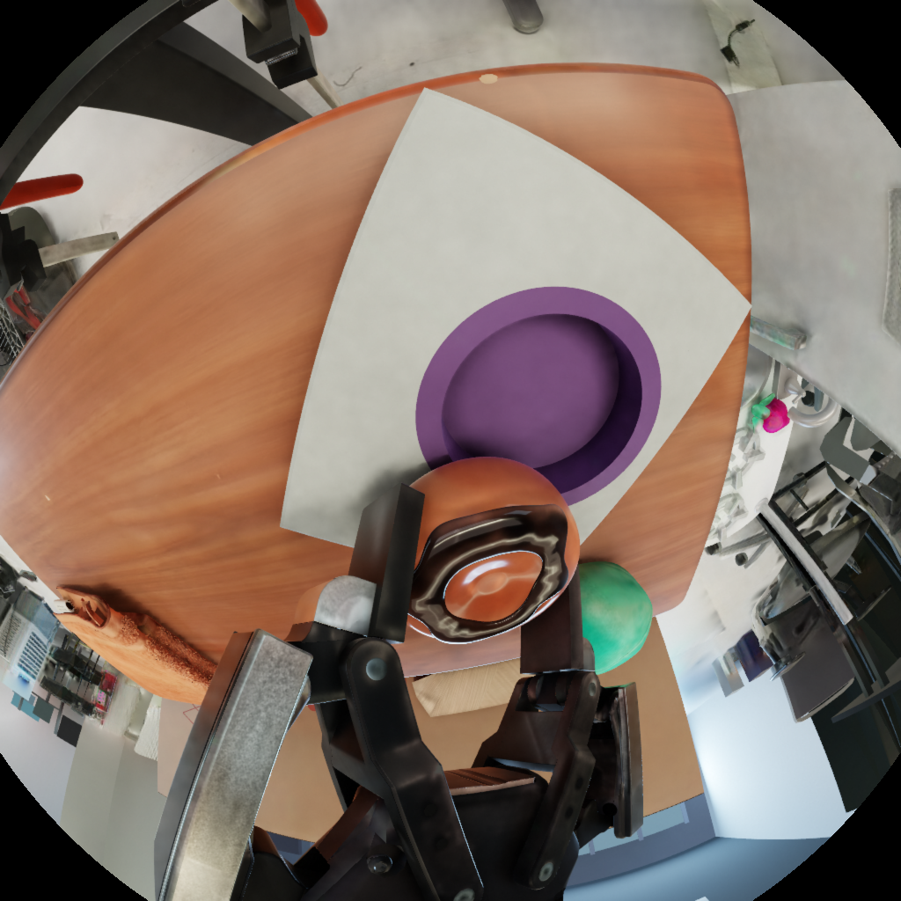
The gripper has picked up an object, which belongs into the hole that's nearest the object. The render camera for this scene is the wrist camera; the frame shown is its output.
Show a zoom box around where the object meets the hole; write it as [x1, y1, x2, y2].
[190, 260, 680, 750]
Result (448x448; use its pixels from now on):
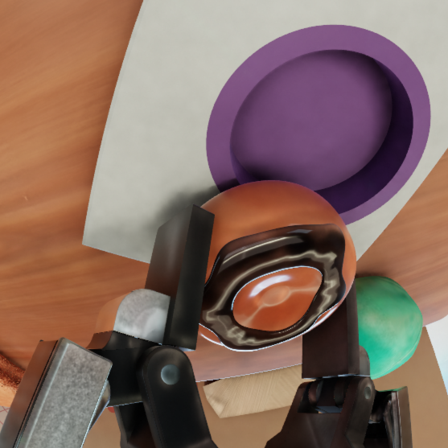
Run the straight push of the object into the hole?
Not yet. Swing the object's rear end 11 deg left and 3 deg farther from the camera, pivoting on its leading end. Move the object 33.2 mm right and 28.4 mm closer to the camera. Then guide it straight in.
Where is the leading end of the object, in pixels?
(255,250)
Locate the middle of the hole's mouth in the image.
(327,145)
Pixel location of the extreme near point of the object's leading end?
(227,186)
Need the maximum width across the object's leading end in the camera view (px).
162
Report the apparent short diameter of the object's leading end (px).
118
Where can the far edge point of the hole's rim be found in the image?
(340,213)
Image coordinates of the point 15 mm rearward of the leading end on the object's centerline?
(268,279)
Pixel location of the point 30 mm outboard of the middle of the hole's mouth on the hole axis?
(361,206)
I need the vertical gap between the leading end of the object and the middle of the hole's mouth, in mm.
7.6
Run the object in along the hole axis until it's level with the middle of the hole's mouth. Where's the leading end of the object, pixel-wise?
(253,235)
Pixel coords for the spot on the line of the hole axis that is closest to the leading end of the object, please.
(335,158)
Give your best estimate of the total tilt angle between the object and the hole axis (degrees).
11
